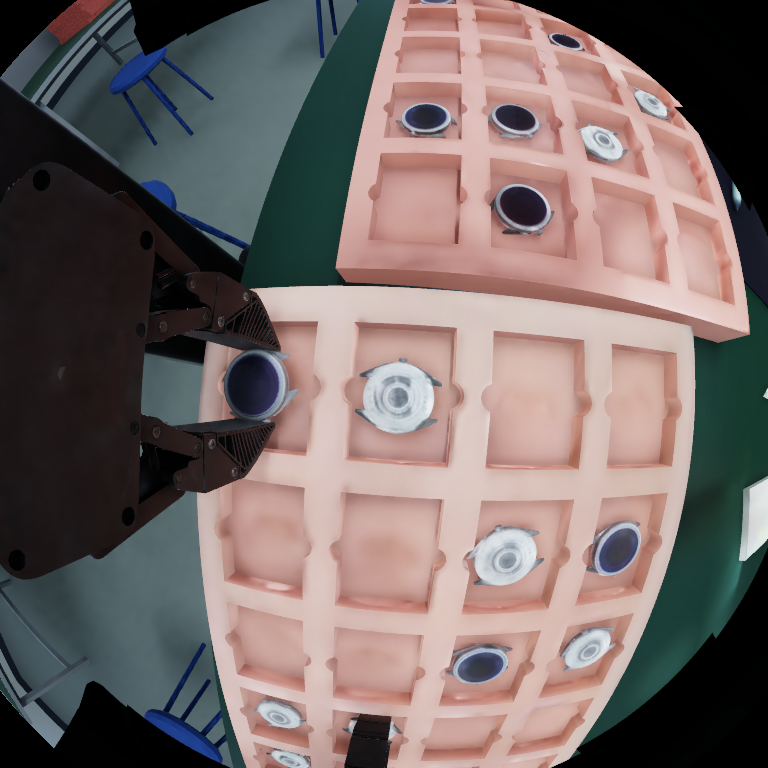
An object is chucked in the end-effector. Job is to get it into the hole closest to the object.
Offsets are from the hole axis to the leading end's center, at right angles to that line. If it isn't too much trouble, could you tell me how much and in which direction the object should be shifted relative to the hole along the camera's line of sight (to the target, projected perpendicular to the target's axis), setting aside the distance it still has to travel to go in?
3 mm toward the camera
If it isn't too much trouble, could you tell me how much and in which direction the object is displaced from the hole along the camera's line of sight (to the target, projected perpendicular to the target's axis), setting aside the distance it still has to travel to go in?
3 mm away from the camera
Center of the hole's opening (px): (265, 386)
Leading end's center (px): (260, 385)
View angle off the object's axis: 27 degrees
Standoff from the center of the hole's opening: 2 mm
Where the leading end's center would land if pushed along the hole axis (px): (261, 385)
